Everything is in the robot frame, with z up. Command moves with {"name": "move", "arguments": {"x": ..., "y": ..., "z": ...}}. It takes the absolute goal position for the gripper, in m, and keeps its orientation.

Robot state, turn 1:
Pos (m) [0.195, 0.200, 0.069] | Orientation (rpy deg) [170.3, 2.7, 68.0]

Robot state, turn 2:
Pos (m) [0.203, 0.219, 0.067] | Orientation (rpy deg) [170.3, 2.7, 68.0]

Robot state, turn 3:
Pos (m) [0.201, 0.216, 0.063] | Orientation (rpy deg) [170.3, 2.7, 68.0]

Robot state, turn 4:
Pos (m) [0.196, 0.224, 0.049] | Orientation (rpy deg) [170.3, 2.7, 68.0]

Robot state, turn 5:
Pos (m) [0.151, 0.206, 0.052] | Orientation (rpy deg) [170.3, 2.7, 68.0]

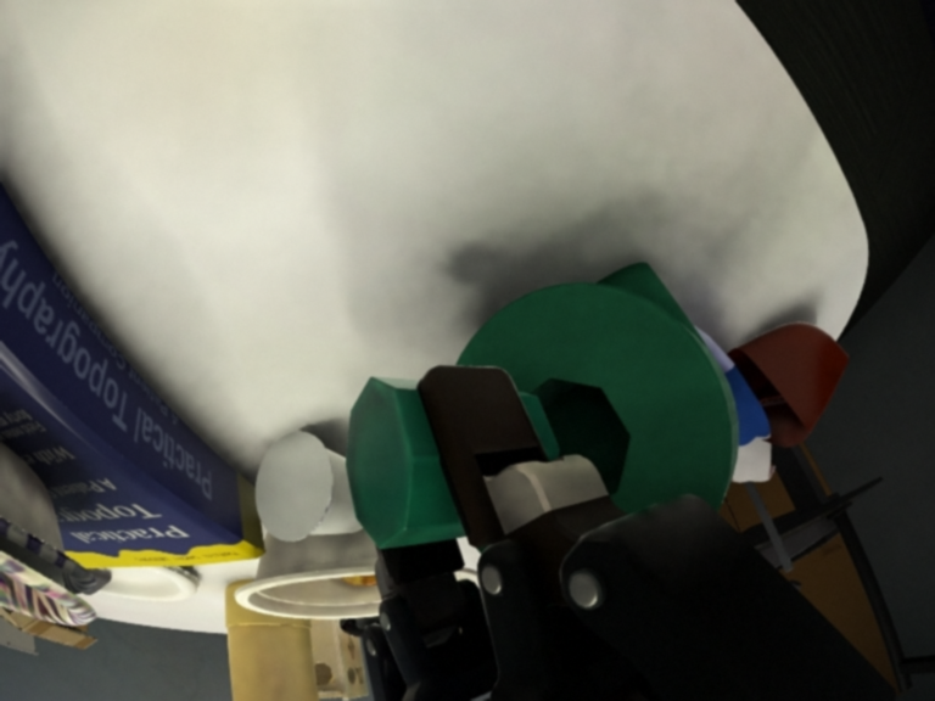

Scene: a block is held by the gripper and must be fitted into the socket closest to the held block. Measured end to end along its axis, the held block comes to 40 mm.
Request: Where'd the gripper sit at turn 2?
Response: [0.203, 0.219, 0.067]

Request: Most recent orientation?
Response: [170.3, 2.7, 68.0]
